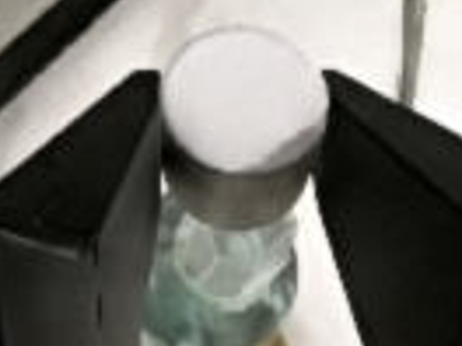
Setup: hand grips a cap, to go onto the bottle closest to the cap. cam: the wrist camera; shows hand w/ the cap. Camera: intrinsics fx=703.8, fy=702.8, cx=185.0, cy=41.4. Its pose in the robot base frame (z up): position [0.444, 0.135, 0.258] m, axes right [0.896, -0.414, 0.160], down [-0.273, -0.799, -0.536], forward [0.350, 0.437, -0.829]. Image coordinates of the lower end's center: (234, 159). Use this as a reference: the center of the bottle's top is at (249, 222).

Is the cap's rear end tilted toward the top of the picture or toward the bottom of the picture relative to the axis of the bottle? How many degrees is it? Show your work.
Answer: Lower end at (234, 159)
20 mm back along its center line: (243, 97)
If it were straight, that would be at (268, 99)
The difference has a component of 0.3 px toward the top of the picture
At about 6.71 px/mm, that's 0.3 / 6.71 = 0.0 mm
Its rear end leans asin(0.0 / 20) = 0° that way
=> 0 degrees
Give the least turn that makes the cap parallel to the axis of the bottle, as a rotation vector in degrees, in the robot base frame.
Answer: [4, 8, 0]
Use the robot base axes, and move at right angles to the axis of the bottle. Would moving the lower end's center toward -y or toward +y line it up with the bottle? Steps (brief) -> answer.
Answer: Move to the right ≈ 6.1 mm, along [0.91, -0.42, 0.00]
Move toward the bottom of the picture ≈ 4.2 mm, along [-0.42, -0.91, 0.00]
y: 6.1 × -0.42 + 4.2 × -0.91 = -6.4 mm
=> -y
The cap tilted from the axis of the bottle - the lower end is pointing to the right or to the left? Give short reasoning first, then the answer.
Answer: Lower end at (234, 159)
20 mm back along its center line: (243, 97)
If it were straight, that would be at (268, 99)
The difference has a component of 24.2 px to the left
At about 7.41 px/mm, that's 24.2 / 7.41 = 3.3 mm
Its rear end leans asin(3.3 / 20) = 9° that way, so its lower end points to the right
=> Right
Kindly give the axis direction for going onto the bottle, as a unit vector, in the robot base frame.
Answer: [0.00, 0.00, -1.00]
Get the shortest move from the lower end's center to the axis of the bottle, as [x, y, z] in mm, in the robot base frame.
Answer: [3.8, -6.4, 0.0]
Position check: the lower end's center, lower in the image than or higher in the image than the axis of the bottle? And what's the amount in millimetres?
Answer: 4.2 mm higher
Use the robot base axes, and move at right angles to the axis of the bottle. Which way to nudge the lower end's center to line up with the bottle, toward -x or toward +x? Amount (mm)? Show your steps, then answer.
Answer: Move to the right ≈ 6.1 mm, along [0.91, -0.42, 0.00]
Move toward the bottom of the picture ≈ 4.2 mm, along [-0.42, -0.91, 0.00]
x: 6.1 × 0.91 + 4.2 × -0.42 = 3.8 mm
=> 3.8 mm +x
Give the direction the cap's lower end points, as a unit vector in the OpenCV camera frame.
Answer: [0.00, 0.54, 0.84]
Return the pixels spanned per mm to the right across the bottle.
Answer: 5.6
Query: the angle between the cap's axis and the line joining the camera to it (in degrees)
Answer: 24
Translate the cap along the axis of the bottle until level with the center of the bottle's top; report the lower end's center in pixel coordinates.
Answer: (214, 197)
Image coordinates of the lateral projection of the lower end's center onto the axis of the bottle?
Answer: (274, 187)
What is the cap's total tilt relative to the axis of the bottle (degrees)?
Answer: 9
